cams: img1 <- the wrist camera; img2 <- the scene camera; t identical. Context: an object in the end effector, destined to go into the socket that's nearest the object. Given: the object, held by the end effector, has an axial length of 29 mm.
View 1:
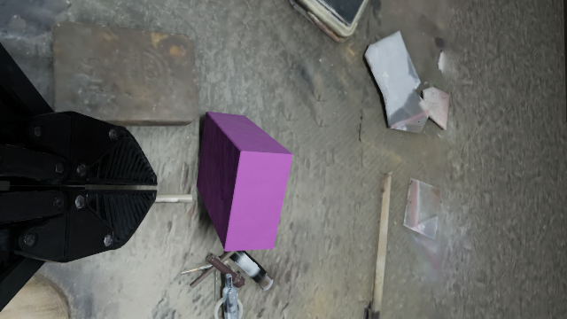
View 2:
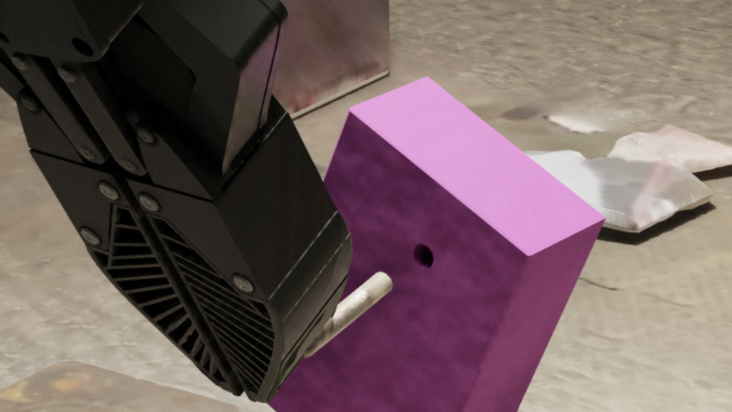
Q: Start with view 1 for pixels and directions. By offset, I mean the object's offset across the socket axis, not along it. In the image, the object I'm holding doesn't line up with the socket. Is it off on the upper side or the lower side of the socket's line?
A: lower
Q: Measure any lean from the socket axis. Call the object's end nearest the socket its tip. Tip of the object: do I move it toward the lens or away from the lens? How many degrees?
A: Away from the lens, 11°
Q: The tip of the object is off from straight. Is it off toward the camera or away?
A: toward
